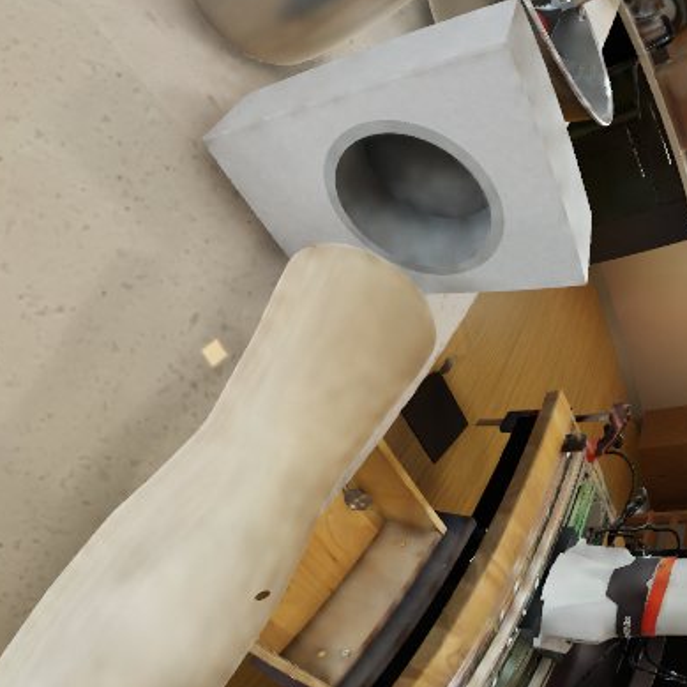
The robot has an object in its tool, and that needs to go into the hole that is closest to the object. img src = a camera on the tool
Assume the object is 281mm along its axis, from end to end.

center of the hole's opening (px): [411, 207]
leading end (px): [368, 296]
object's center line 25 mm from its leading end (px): [322, 374]
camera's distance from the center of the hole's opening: 12.4 cm
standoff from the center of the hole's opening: 20 mm
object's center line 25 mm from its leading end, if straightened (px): [327, 376]
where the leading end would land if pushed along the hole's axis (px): [393, 243]
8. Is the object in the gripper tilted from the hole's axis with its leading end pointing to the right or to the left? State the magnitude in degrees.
3.4° right
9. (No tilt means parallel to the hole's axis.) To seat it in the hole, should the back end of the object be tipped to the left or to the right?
right
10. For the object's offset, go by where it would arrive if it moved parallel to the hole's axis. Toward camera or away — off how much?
17 mm away from the camera.
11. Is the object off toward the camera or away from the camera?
away from the camera
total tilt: 3.4°
